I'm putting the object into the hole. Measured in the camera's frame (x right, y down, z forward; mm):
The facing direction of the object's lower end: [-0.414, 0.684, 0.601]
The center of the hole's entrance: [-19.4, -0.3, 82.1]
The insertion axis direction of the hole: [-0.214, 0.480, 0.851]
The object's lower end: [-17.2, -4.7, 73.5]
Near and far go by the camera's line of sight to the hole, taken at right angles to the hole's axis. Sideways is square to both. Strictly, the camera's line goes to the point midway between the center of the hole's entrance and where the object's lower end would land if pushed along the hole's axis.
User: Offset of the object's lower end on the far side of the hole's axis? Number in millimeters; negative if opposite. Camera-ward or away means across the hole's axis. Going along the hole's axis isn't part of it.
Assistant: 0

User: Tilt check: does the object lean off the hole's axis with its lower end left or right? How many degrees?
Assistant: 14 degrees left

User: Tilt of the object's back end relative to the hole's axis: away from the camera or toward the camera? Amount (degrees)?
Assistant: 17 degrees away
